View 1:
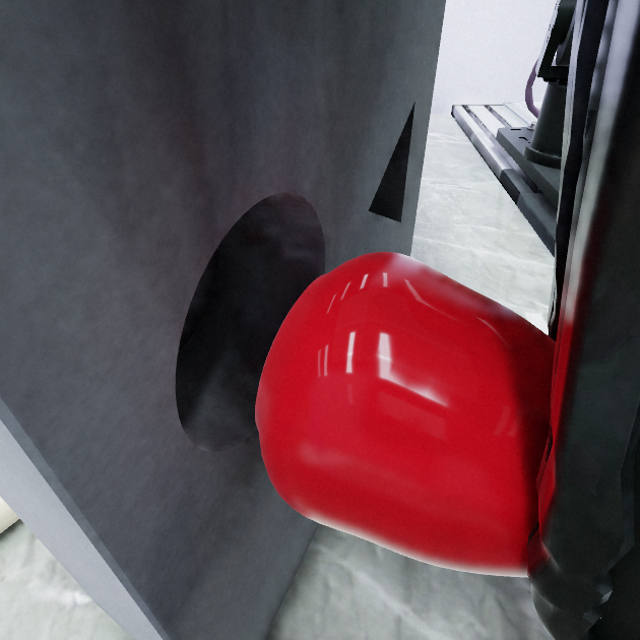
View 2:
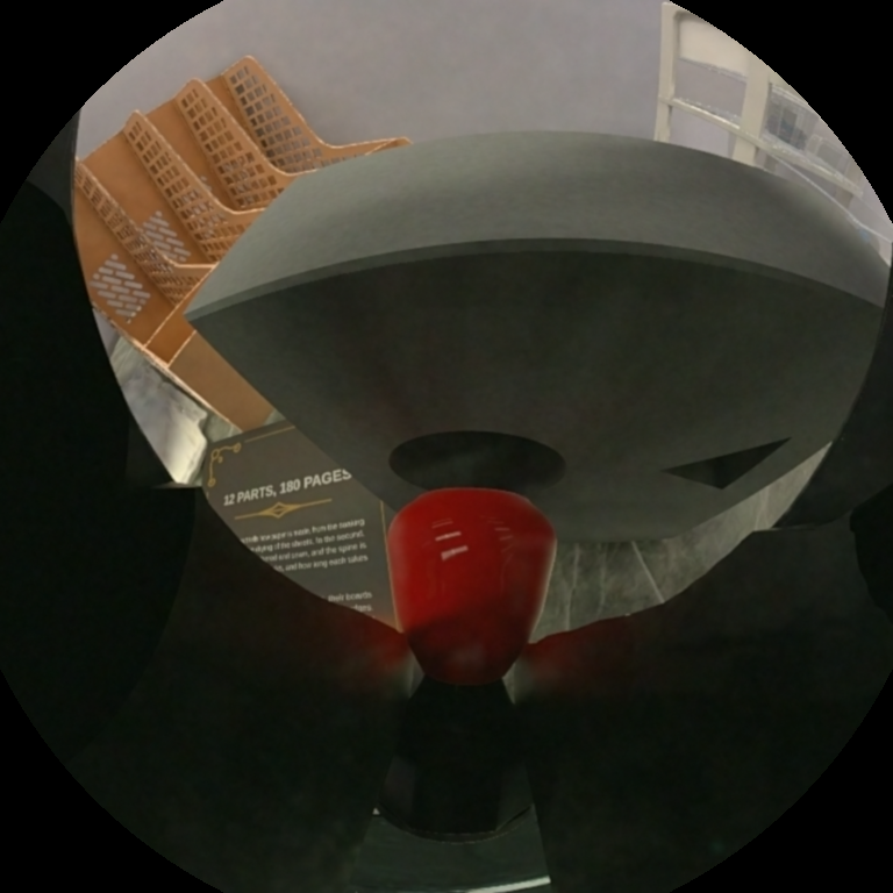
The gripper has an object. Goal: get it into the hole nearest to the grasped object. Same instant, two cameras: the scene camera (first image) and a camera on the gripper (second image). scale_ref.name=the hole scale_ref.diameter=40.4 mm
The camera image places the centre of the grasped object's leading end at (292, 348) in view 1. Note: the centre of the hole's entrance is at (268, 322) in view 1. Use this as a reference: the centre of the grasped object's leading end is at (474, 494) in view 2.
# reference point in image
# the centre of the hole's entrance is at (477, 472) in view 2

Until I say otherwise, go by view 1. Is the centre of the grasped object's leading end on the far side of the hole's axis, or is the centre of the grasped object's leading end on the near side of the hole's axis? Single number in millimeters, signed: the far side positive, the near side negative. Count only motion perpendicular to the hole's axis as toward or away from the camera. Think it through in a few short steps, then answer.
View 1: leading end at (292, 348), hole at (268, 322)
View 2: leading end at (474, 494), hole at (477, 472)
Let g be the gap along the axis, d the offset away from view 1's camera, and s the offset downward in view 1
s ≈ 2.5 mm
In view 1 it looks 4.7 mm out along the axis: 0.9 g + 0.44 d - 0.01 s = 4.7
In view 2 it looks -0.5 mm across the axis (right is positive): 0.75 d - 0.66 s = -0.5
Solving: g = 4.5 mm, d = 1.5 mm
Answer: 1.5
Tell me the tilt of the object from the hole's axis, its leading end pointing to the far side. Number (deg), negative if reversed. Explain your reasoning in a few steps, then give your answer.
If it were straight, the object would be seen about 68° from end-on
It's seen about 72° from end-on
Its tail end leans 72 - 68 = 4° to the far side, so its leading end points to the near side
Answer: -4
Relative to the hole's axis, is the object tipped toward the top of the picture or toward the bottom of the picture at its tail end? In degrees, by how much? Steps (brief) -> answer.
Leading end at (292, 348)
30 mm back along its center line: (500, 444)
If it were straight, that would be at (507, 429)
The difference has a component of 16.8 px toward the bottom of the picture
At about 8.3 px/mm, that's 16.8 / 8.3 = 2.0 mm
Its tail end leans asin(2.0 / 30) = 4° that way, so its leading end points toward the top of the picture
Answer: Down, 4°
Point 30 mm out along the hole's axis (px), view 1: (474, 395)
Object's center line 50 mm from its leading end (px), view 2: (461, 705)
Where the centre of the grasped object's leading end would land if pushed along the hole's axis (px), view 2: (475, 476)
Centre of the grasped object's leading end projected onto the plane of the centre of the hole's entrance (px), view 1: (267, 339)
